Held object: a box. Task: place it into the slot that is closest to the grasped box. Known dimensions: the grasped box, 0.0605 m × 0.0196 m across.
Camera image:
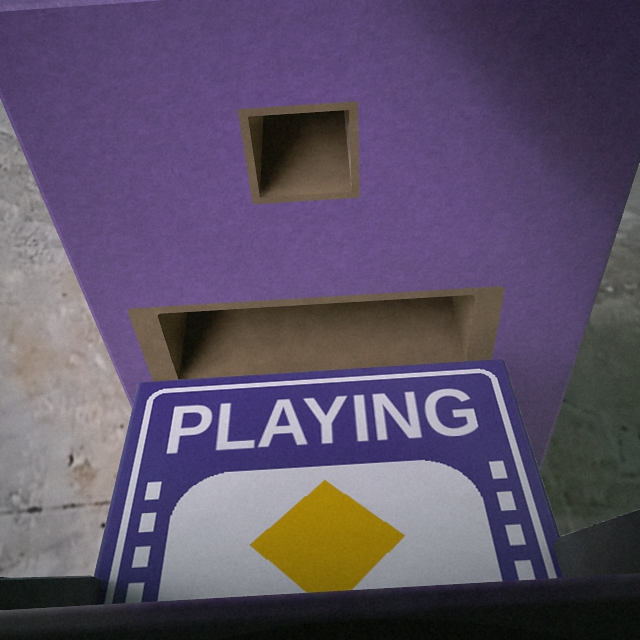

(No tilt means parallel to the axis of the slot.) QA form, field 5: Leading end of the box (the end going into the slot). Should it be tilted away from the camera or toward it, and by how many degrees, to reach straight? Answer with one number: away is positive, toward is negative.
-7°
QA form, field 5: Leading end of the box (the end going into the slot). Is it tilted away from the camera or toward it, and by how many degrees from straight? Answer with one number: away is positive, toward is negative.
7°
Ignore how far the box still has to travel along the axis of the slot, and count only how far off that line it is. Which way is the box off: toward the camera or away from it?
Toward the camera, 11 mm.
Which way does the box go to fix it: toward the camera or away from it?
Away from the camera, 11 mm.
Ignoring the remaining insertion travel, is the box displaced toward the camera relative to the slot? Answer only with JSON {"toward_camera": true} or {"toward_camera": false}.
{"toward_camera": true}
